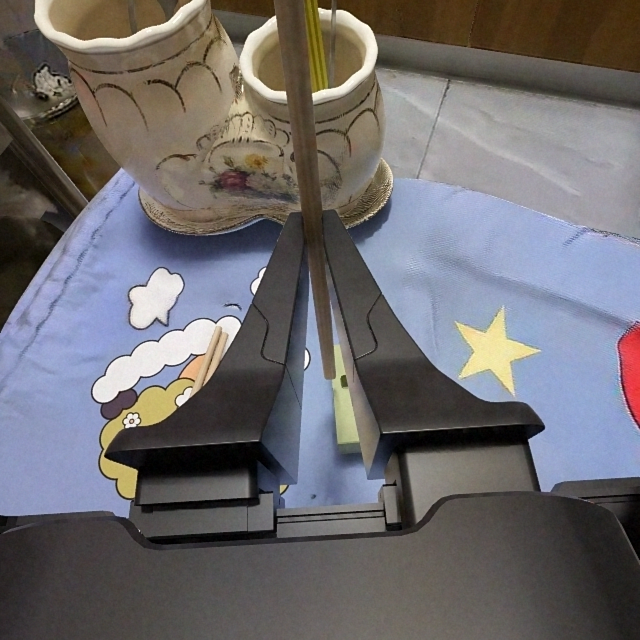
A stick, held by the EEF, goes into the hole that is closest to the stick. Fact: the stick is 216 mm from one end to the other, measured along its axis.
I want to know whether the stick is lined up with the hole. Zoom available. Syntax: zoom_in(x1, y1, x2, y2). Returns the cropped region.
zoom_in(280, 340, 380, 440)
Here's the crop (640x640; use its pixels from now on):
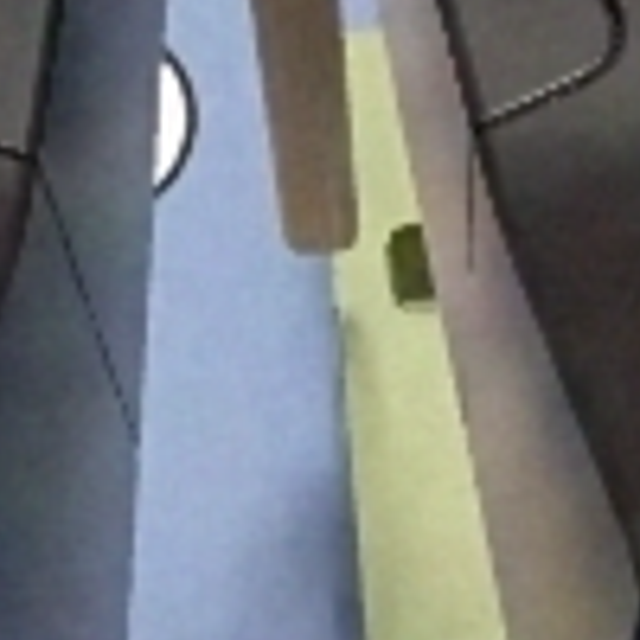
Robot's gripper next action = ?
Tilt the stick's rear end 2° closer to the camera, pivoting on its leading end. Move the stick 9.1 mm right and 1.3 mm farther from the camera. Then guide it straight in.
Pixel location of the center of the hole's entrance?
(435, 265)
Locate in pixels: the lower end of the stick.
(320, 221)
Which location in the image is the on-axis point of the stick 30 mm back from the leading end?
(304, 76)
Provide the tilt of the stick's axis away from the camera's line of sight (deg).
21°
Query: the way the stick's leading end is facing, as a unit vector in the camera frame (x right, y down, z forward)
[0.06, 0.46, 0.89]
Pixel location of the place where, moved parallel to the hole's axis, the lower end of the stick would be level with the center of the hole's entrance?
(335, 295)
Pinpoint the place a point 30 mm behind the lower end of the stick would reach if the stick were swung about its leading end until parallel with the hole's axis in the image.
(293, 93)
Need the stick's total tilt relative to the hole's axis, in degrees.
3°
